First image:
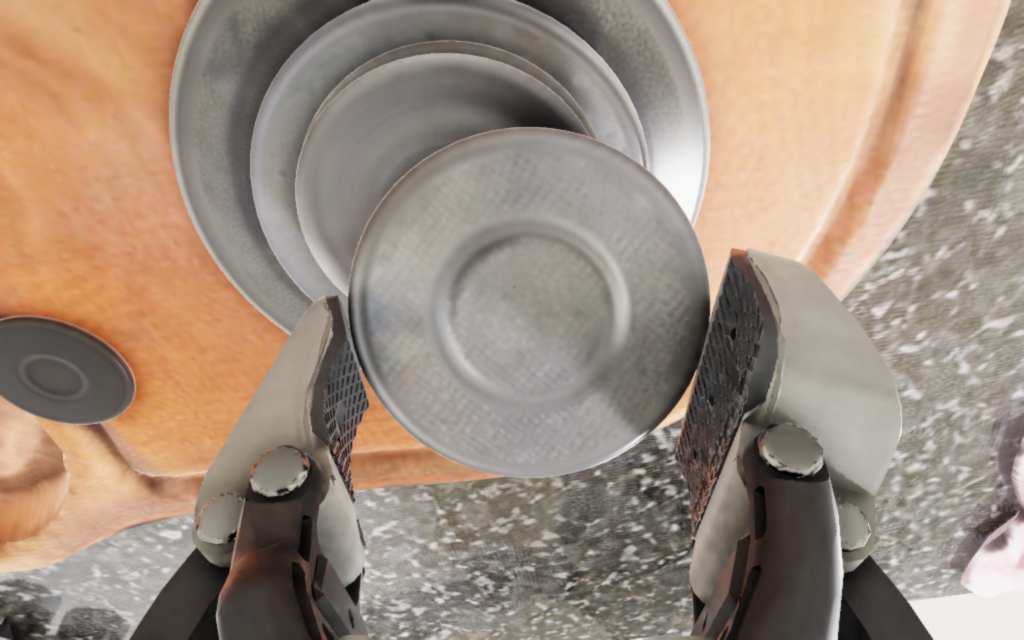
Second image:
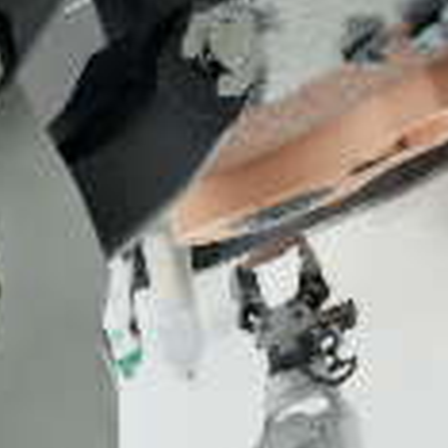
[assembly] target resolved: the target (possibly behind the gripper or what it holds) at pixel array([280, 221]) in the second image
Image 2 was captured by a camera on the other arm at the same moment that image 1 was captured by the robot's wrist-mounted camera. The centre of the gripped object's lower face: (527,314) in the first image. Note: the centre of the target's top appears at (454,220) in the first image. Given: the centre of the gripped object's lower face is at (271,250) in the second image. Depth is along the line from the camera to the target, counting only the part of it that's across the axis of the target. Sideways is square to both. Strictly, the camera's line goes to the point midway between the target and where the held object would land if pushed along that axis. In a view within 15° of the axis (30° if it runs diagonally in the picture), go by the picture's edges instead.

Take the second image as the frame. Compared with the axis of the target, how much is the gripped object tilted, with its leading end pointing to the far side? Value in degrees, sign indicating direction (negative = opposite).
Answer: -20
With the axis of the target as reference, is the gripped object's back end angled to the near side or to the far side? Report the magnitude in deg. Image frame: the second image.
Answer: 20 degrees to the far side
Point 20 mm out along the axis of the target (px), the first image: (451,264)
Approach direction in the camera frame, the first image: [-0.04, -0.61, 0.79]
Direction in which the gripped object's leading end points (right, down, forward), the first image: [0.03, -0.28, 0.96]
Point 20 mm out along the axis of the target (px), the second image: (284,237)
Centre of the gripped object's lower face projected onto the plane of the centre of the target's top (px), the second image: (266,226)
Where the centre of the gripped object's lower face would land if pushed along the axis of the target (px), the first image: (519,239)
